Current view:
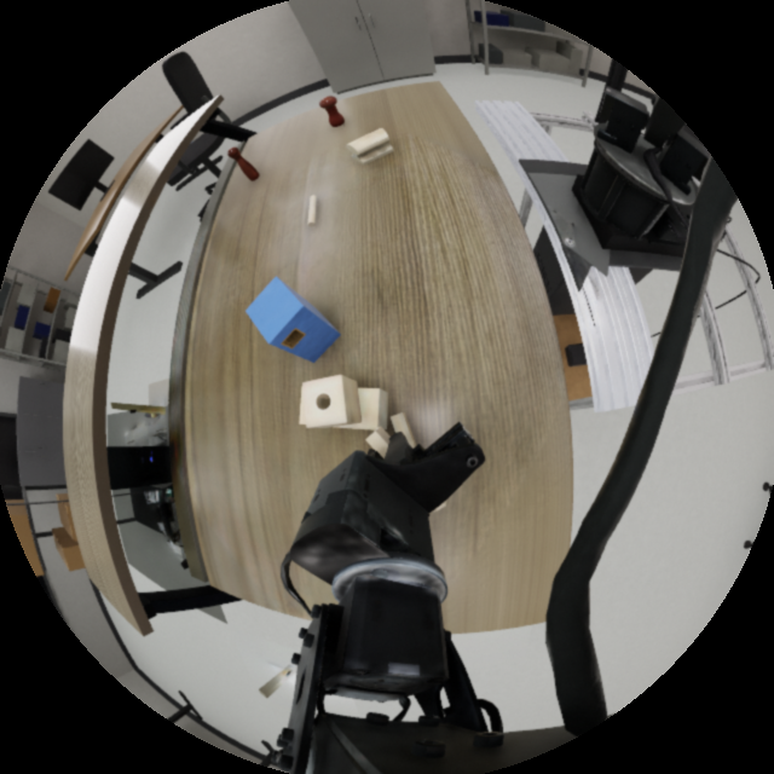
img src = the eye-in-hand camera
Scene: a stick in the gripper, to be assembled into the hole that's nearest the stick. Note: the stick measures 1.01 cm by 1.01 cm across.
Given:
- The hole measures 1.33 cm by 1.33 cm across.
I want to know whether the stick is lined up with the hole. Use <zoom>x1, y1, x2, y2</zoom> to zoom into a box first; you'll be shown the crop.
<zoom>250, 320, 430, 500</zoom>
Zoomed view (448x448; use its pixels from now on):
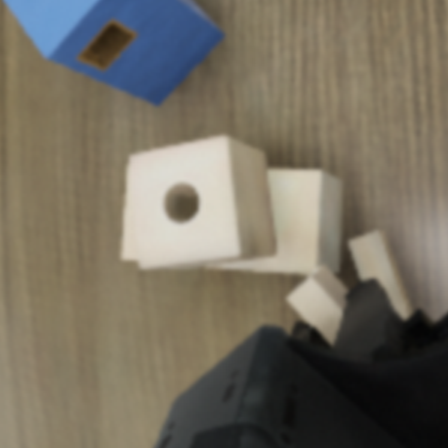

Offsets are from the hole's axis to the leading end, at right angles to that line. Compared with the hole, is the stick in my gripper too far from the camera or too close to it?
It's too far from the camera.

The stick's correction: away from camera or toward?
Toward the camera.

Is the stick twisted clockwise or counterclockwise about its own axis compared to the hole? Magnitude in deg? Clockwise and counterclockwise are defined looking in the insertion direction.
Unclear from this view: probably between 6° counterclockwise and 42° counterclockwise. A closer look or another angle would help.

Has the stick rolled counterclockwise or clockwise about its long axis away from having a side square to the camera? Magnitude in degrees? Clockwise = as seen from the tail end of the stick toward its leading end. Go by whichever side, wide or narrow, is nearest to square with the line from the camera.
Hard to tell from this view: probably between 5° counterclockwise and 42° counterclockwise. A closer look or another angle would help.
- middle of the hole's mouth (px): [107, 46]
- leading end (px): [304, 280]
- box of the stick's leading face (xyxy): [285, 262, 323, 298]
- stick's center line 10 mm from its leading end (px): [330, 309]
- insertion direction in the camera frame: [-0.67, -0.71, 0.24]
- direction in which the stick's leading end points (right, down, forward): [-0.67, -0.74, 0.04]
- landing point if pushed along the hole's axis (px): [115, 57]
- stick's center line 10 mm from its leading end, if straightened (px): [330, 309]
